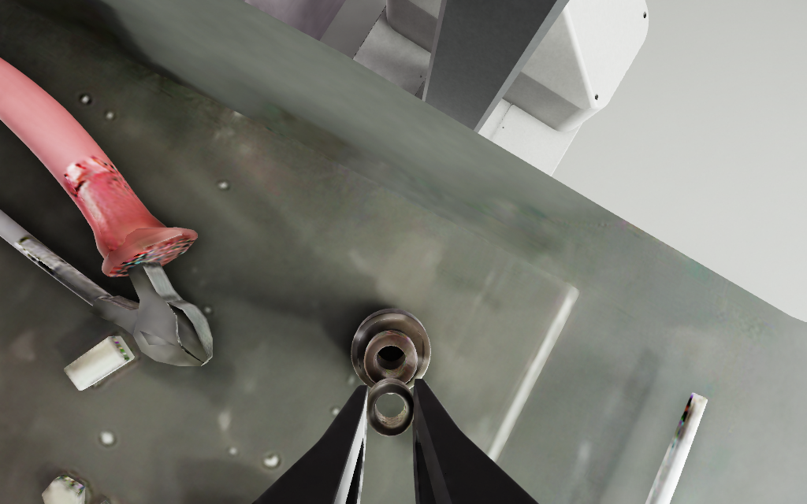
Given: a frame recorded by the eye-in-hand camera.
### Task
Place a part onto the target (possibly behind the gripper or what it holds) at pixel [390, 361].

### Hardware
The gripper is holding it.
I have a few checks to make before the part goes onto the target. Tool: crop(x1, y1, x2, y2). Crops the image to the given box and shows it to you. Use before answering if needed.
crop(280, 274, 510, 504)
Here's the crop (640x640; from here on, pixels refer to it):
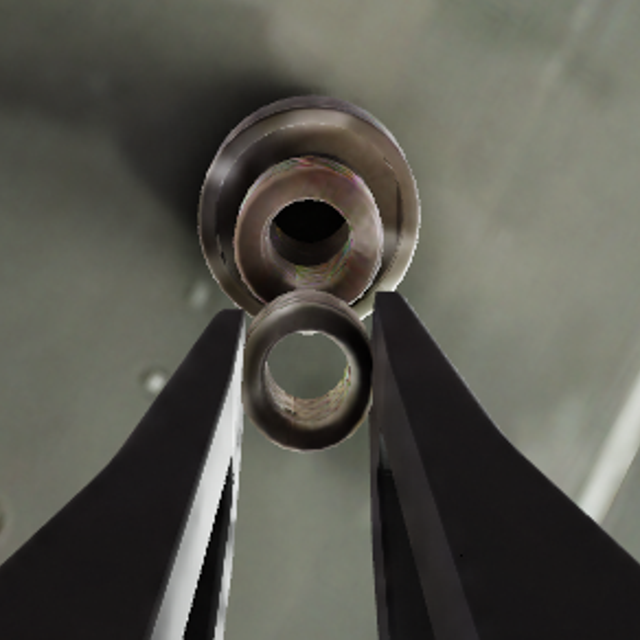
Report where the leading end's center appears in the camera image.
(307, 356)
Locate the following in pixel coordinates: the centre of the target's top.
(309, 244)
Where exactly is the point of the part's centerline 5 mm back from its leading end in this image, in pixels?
(307, 368)
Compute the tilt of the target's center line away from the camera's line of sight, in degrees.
17°
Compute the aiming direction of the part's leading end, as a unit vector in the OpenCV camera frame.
[-0.04, 0.16, 0.99]
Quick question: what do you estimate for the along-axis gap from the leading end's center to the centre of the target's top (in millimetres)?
2 mm
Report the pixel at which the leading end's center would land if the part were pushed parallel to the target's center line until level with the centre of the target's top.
(307, 347)
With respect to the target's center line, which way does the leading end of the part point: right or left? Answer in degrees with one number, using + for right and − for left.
0
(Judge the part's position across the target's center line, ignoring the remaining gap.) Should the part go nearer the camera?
Yes
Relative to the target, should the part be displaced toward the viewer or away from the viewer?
Toward the viewer
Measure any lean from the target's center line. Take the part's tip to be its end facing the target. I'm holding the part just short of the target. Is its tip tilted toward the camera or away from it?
Away from the camera.
